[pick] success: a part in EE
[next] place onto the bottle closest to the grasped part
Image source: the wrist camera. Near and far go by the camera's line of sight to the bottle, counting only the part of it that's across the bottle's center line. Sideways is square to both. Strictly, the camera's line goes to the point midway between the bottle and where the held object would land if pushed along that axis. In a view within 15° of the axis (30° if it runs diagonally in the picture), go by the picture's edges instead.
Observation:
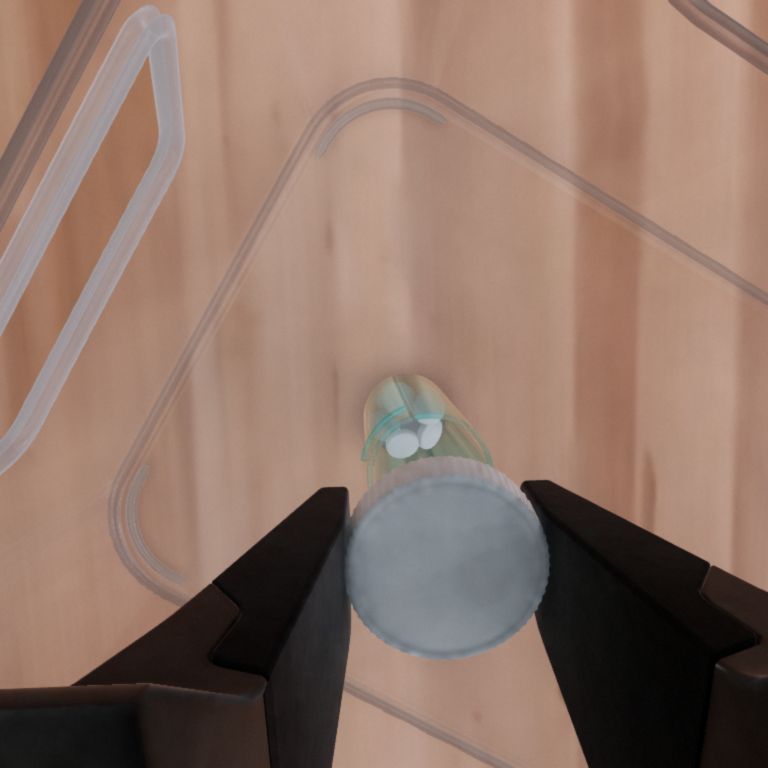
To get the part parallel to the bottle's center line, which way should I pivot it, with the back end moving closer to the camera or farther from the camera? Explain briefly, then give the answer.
Leading end at (442, 546)
10 mm back along its center line: (450, 585)
If it were straight, that would be at (452, 576)
The difference has a component of 8.6 px farther from the camera
At about 7.86 px/mm, that's 8.6 / 7.86 = 1.1 mm
Its back end leans asin(1.1 / 10) = 6° that way, so its leading end points closer to the camera
Final answer: closer

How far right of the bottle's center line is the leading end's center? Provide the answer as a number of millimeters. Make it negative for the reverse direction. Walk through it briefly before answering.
Leading end at (442, 546), bottle at (430, 476)
Gap along the axis ≈ 32.4 mm
Pushed straight on, it lands at (420, 481)
Its miss has a component of 11.9 px left
Scale that way ≈ 5.61 px/mm
Offset = 11.9 / 5.61 = 2.1 mm
Final answer: -2.1

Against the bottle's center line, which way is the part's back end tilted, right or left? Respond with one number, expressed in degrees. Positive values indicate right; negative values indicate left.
-3
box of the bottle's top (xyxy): [367, 413, 494, 537]
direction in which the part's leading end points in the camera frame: [-0.02, -0.26, 0.97]
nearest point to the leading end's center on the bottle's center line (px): (456, 539)
